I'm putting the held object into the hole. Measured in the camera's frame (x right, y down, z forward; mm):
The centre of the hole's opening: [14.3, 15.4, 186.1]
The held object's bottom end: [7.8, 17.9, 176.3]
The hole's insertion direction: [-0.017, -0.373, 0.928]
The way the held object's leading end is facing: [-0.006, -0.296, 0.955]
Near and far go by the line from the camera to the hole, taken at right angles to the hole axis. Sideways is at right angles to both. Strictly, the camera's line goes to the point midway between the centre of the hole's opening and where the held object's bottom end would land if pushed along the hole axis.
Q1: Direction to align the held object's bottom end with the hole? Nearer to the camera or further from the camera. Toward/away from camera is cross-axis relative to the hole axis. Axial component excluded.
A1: further

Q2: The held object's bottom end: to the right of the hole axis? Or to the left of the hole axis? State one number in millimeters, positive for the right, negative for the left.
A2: -6.4

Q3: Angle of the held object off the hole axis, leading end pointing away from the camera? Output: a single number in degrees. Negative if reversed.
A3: 4.7
